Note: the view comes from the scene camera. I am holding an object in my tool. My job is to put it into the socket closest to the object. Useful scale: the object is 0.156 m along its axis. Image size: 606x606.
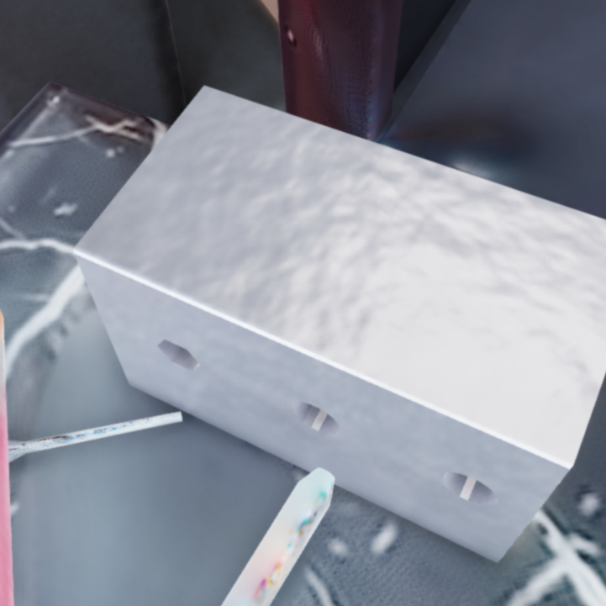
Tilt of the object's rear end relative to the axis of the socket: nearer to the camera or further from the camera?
Nearer
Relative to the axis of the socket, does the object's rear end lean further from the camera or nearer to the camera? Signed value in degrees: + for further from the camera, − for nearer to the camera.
-2
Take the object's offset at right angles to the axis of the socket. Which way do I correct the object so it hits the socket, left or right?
left
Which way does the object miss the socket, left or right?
right
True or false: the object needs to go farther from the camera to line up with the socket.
True
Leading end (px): (325, 474)
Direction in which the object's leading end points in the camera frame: [0.53, -0.71, 0.46]
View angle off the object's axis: 69°
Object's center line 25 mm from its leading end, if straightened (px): (264, 594)
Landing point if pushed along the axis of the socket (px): (347, 432)
